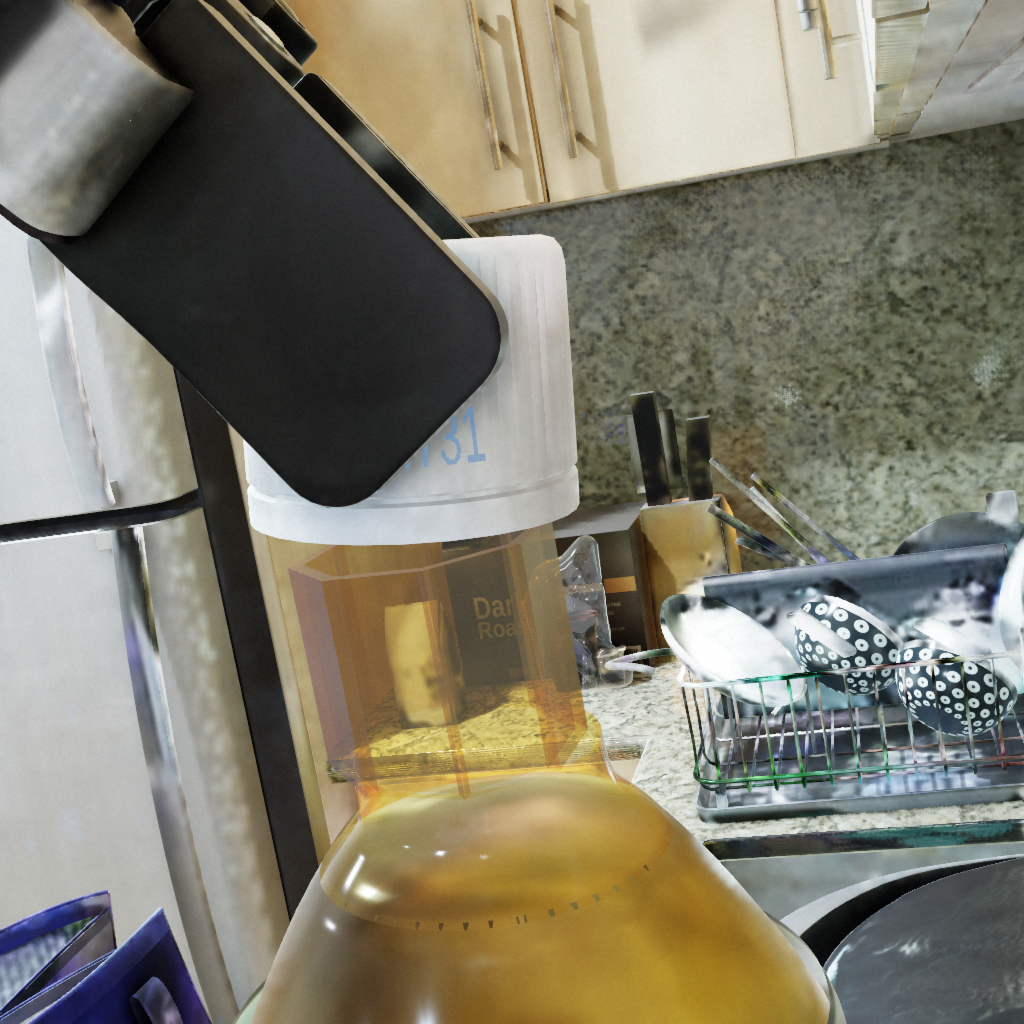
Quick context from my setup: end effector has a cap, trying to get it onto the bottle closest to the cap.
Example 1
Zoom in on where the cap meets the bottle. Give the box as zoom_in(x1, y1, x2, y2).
zoom_in(250, 310, 740, 800)
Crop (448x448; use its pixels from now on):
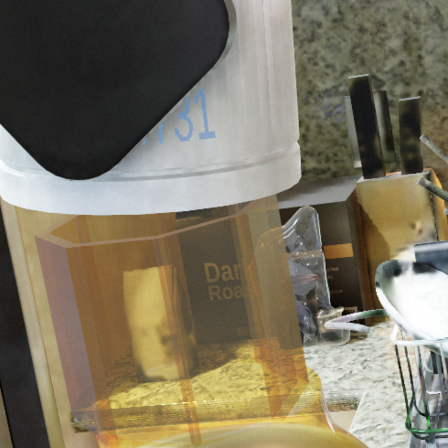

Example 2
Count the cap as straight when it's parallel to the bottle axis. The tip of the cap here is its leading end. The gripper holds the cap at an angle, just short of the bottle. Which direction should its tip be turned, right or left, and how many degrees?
Right, 6 degrees

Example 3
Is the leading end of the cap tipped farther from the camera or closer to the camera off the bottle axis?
Farther

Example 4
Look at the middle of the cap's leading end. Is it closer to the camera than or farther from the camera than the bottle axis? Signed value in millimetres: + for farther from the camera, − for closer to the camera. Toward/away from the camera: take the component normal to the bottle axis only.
-9

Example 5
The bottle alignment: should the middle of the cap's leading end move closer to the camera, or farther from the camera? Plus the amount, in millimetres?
9 mm farther
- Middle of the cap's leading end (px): (151, 183)
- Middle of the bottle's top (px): (155, 212)
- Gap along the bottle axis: 5 mm
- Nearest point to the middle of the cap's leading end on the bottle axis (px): (147, 170)
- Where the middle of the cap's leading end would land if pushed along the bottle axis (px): (159, 227)
